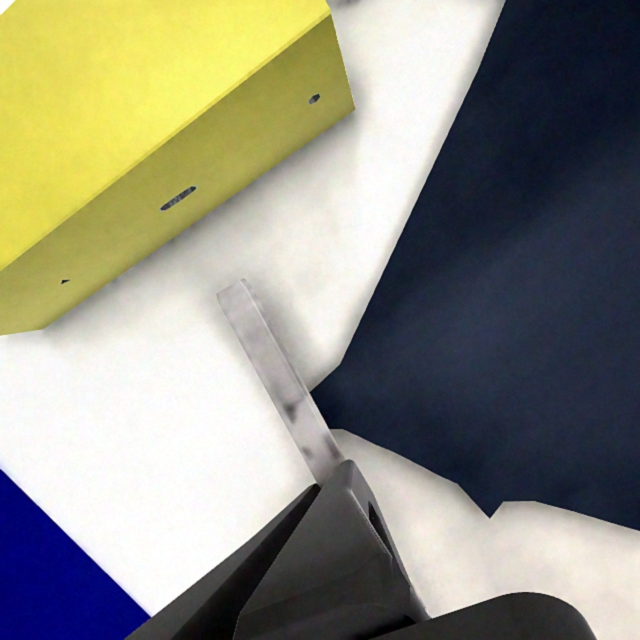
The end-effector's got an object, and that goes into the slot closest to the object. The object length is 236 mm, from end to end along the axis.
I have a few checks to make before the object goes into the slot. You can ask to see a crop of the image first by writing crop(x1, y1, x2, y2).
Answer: crop(40, 150, 330, 440)
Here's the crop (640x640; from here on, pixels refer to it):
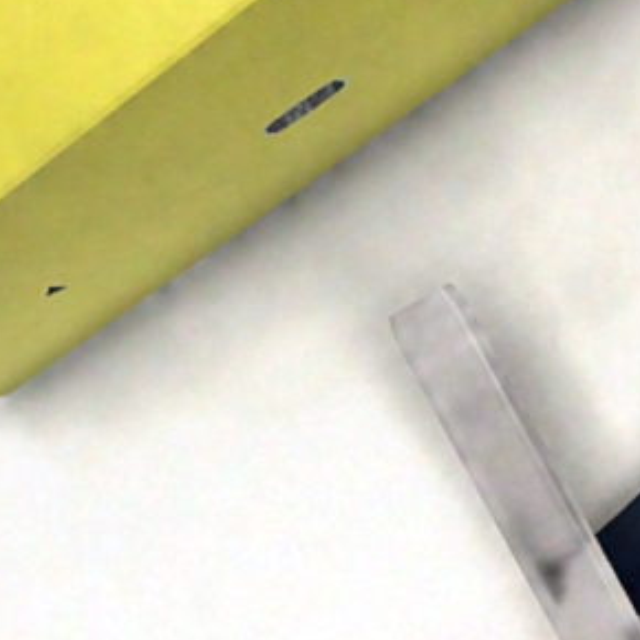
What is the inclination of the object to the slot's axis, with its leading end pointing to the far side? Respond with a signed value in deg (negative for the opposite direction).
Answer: -3
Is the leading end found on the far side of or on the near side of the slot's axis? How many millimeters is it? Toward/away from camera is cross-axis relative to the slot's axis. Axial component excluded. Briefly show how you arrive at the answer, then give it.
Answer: Leading end at [419, 300], slot at [305, 107]
Gap along the axis ≈ 31.6 mm
Pushed straight in, it lands at [302, 97]
Its miss has a component of 10.3 px to the near side
Scale that way ≈ 3.32 px/mm
Offset = 10.3 / 3.32 = 3.1 mm
Answer: Near side, 3.1 mm
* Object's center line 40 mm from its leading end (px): [560, 560]
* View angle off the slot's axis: 66 degrees
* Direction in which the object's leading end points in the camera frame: [-0.47, -0.88, -0.04]
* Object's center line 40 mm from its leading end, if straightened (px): [568, 558]
